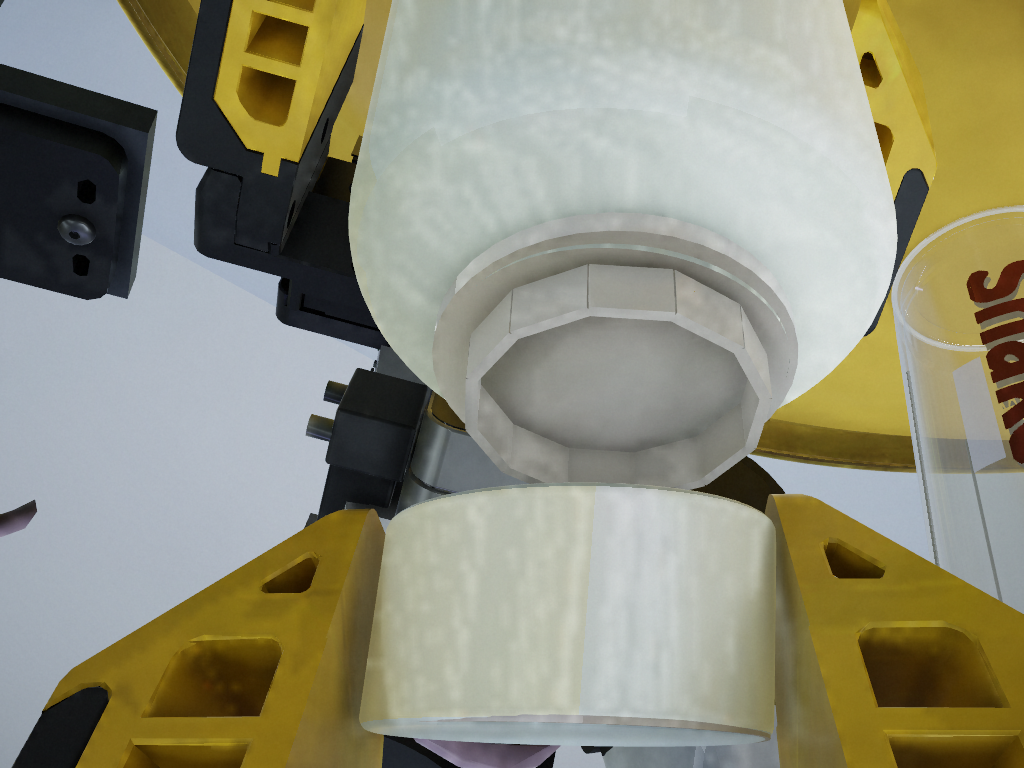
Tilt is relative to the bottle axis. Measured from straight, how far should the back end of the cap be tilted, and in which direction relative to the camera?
21°, toward the camera
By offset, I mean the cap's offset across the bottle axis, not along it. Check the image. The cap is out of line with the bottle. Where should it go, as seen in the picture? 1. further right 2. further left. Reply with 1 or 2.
1
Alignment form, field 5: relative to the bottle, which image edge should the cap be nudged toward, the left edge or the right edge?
Right edge
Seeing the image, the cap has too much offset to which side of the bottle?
The left
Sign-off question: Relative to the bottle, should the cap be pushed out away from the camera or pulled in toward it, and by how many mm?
In toward the camera, 5.5 mm
